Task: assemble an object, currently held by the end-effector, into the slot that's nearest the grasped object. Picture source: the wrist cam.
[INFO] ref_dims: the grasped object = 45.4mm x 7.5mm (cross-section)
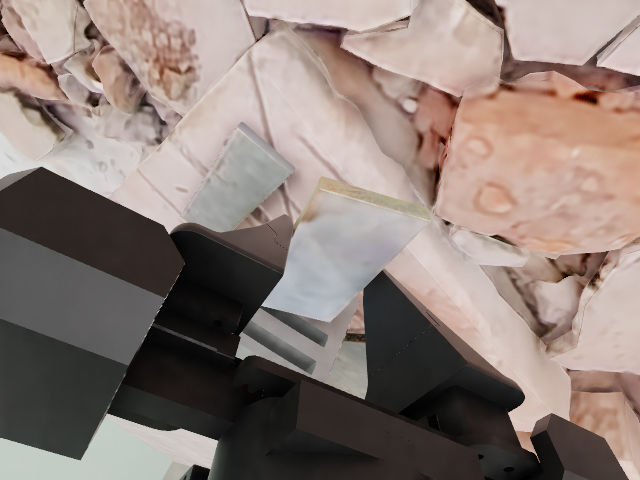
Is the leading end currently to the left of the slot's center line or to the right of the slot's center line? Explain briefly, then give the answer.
Leading end at (293, 308), slot at (293, 321)
Gap along the axis ≈ 11.9 mm
Pushed straight in, it lands at (287, 316)
Its miss has a component of 6.5 px to the left
Scale that way ≈ 1.64 px/mm
Offset = 6.5 / 1.64 = 4.0 mm
Answer: Left

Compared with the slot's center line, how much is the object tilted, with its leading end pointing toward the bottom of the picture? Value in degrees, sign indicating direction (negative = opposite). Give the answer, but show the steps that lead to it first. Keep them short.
Leading end at (293, 308)
50 mm back along its center line: (325, 265)
If it were straight, that would be at (327, 263)
The difference has a component of 2.4 px toward the bottom of the picture
At about 1.82 px/mm, that's 2.4 / 1.82 = 1.3 mm
Its rear end leans asin(1.3 / 50) = 1° that way, so its leading end points toward the top of the picture
Answer: -1

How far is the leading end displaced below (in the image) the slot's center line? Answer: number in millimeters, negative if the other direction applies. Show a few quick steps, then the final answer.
Leading end at (293, 308), slot at (293, 321)
Gap along the axis ≈ 11.9 mm
Pushed straight in, it lands at (287, 316)
Its miss has a component of 3.4 px toward the top of the picture
Scale that way ≈ 1.58 px/mm
Offset = 3.4 / 1.58 = 2.2 mm
Answer: -2.2

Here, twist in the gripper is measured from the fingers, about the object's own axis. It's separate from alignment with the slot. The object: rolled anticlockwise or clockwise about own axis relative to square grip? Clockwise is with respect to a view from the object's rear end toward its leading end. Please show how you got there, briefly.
Across its leading end, its midline runs from (254, 298) to (330, 317)
Square in the fingers, that would run from (255, 293) to (329, 322)
So it's rolled about 8° anticlockwise
Answer: Anticlockwise

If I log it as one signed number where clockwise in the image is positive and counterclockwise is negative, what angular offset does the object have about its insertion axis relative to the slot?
-20°

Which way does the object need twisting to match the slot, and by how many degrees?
Clockwise, 20°

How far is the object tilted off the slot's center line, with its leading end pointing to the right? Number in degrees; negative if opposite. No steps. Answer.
1
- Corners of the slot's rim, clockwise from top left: (263, 294), (329, 335), (323, 348), (255, 305)
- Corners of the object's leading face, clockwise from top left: (255, 292), (330, 311), (329, 322), (253, 304)
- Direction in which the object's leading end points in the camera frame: [-0.35, 0.54, 0.77]
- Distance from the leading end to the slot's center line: 4.5 mm
